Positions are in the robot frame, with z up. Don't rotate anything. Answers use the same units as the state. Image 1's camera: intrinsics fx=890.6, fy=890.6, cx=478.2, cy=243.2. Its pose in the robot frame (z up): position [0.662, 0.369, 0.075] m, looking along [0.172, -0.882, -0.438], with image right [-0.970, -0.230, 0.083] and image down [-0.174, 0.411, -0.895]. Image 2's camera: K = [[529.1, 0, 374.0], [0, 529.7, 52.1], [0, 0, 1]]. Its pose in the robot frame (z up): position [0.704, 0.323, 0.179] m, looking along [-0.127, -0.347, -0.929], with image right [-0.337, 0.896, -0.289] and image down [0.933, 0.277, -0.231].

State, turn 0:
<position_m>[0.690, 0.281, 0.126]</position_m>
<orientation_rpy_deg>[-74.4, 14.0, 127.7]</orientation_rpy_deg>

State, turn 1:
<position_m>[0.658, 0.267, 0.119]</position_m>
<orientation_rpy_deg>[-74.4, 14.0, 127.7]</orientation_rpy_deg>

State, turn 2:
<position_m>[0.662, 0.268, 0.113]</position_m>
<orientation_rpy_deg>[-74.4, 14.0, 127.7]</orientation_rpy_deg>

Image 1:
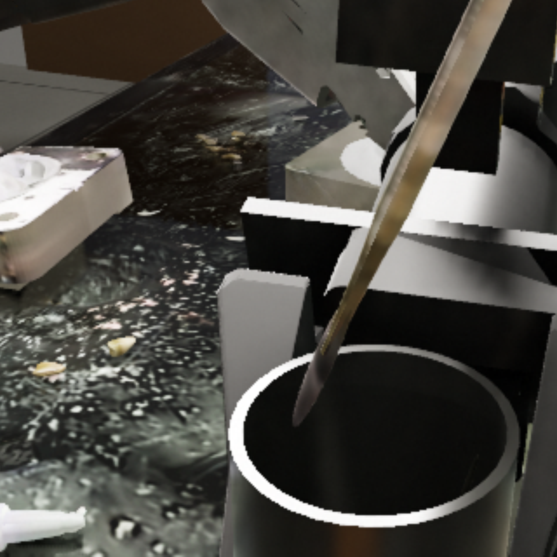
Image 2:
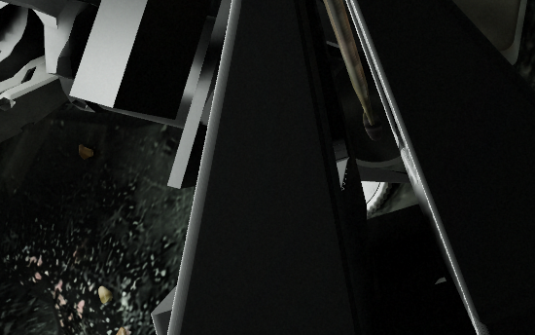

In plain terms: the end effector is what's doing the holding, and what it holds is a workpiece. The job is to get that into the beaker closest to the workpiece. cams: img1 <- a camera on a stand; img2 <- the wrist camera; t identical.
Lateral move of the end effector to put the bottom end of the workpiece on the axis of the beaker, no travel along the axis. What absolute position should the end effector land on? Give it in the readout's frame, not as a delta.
[0.650, 0.262, 0.113]
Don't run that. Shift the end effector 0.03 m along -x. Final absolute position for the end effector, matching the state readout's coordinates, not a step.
[0.632, 0.268, 0.113]
